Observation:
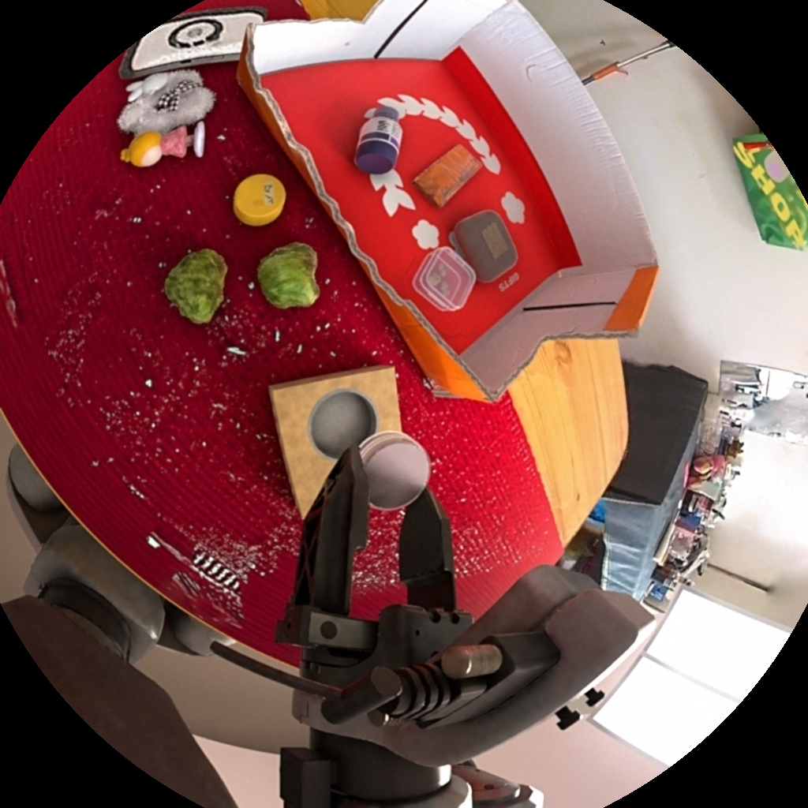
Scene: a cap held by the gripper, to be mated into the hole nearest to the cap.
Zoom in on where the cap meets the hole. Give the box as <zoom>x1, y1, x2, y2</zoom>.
<zoom>270, 350, 470, 550</zoom>
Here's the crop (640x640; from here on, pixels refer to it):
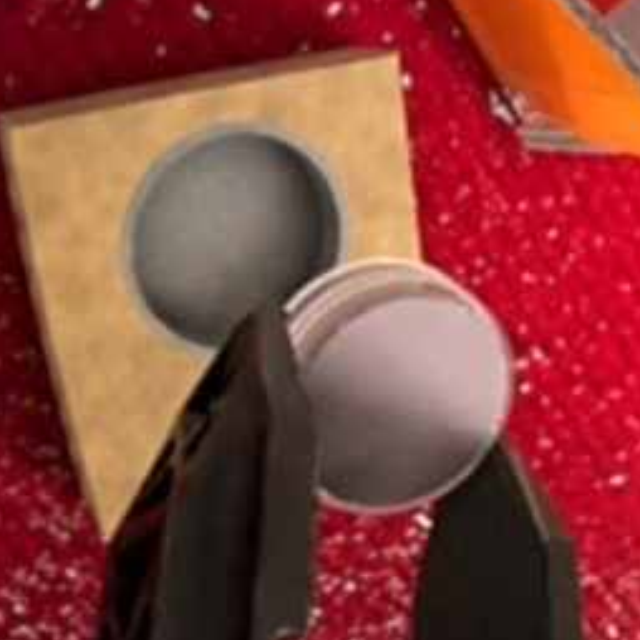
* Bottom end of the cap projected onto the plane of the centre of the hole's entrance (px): [287, 306]
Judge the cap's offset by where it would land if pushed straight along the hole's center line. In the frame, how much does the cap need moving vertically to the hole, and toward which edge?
13.5 mm, toward the top edge
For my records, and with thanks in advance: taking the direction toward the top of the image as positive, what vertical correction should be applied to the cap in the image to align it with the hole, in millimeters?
+13.5 mm
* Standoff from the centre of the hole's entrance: 36.1 mm
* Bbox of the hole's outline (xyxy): [130, 131, 340, 349]
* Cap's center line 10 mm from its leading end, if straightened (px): [398, 391]
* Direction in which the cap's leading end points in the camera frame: [-0.42, -0.24, 0.88]
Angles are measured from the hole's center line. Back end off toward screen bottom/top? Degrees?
Toward screen bottom, 4°
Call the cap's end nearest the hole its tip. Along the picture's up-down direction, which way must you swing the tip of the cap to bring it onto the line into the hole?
Downward
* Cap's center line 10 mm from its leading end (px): [394, 396]
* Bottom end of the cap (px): [369, 369]
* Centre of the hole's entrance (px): [239, 243]
